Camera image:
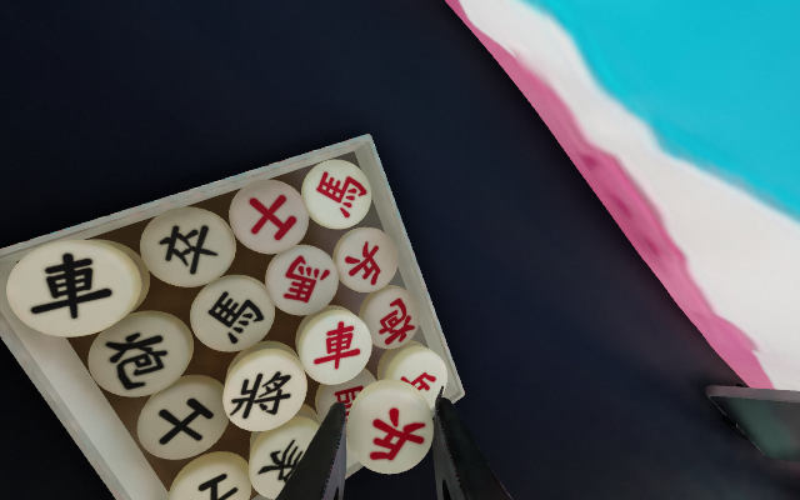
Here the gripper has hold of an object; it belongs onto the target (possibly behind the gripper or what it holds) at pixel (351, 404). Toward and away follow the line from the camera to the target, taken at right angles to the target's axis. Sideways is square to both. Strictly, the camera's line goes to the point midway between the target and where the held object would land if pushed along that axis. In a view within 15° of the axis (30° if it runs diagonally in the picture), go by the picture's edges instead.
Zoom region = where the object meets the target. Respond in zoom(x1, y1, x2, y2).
zoom(230, 290, 440, 500)
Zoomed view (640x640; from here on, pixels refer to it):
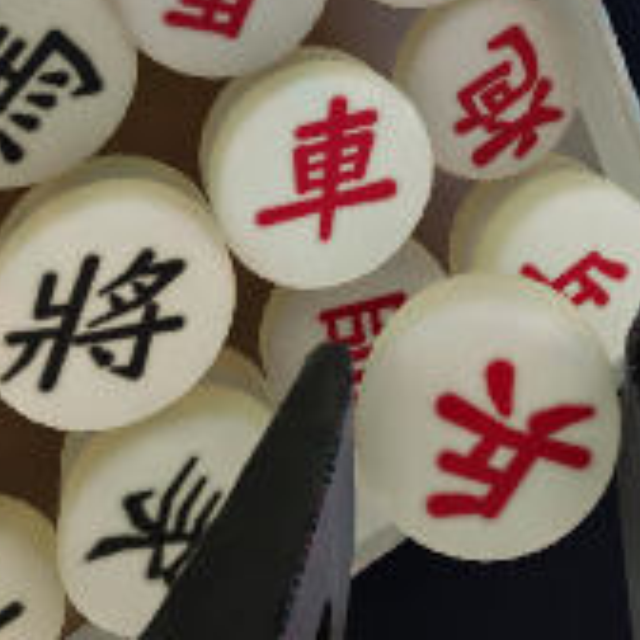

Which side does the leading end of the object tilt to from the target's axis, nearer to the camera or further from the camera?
further

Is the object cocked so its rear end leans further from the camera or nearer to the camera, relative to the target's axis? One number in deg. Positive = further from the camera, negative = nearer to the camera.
-13

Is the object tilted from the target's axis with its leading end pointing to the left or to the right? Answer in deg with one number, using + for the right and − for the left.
19

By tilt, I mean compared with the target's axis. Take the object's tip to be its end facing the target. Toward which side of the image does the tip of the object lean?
Right

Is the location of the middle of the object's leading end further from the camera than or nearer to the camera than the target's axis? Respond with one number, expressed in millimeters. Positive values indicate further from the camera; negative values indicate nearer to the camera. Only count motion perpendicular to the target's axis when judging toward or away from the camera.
-6.5

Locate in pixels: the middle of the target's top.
[370, 348]

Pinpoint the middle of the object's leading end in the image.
[488, 387]

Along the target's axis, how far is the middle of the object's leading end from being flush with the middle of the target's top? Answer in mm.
29.4 mm

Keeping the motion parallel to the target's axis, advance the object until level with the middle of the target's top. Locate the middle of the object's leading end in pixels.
[407, 268]

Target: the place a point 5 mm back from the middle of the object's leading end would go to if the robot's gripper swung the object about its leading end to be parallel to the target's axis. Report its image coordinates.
[506, 413]
